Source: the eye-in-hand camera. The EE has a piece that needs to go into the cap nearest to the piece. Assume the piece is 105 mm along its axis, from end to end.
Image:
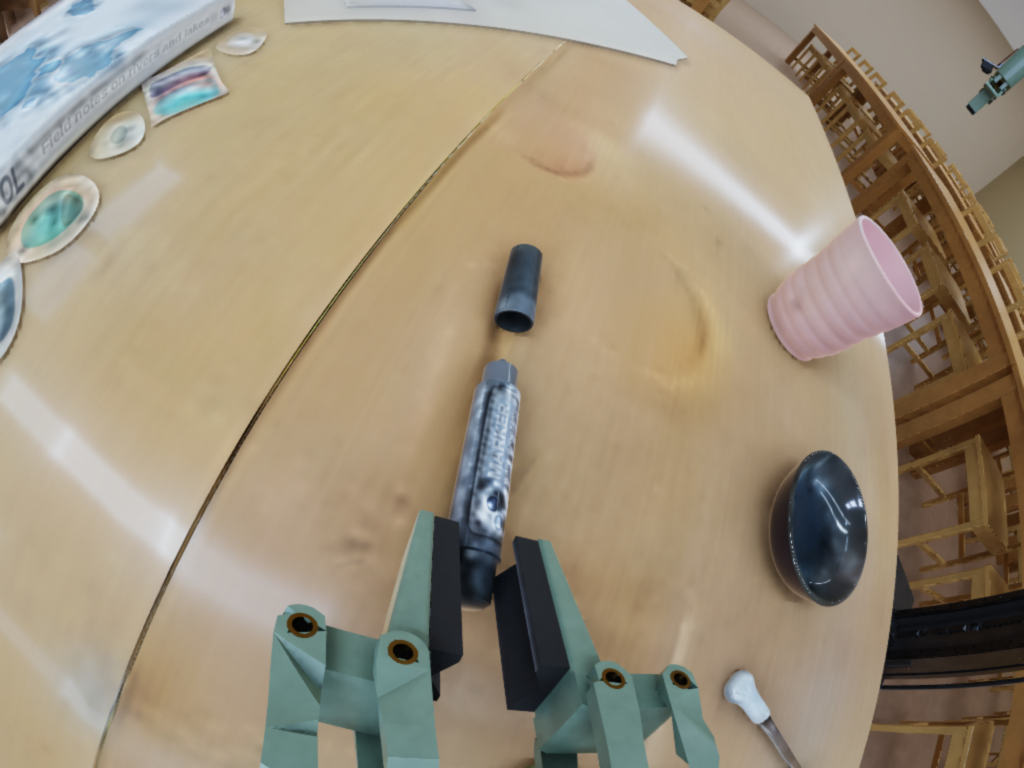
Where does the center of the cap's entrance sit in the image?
[513, 321]

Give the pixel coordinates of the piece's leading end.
[503, 360]

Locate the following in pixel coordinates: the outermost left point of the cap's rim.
[496, 318]

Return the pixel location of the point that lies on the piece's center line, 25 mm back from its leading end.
[495, 405]

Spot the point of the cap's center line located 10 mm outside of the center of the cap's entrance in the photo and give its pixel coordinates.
[510, 340]

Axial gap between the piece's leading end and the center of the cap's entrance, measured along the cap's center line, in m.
0.0219 m

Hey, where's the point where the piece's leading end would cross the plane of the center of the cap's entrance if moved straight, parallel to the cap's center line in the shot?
[510, 319]

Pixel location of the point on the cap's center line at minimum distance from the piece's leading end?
[506, 362]

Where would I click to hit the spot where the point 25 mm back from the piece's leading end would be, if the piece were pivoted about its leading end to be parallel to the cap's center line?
[493, 412]

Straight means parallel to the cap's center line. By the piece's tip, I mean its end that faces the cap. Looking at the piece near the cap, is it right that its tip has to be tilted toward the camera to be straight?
Yes

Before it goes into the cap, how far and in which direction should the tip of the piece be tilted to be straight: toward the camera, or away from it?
15° toward the camera

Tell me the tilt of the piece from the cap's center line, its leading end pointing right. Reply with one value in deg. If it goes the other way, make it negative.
-1

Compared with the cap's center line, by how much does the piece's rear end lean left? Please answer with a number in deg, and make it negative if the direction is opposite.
-1
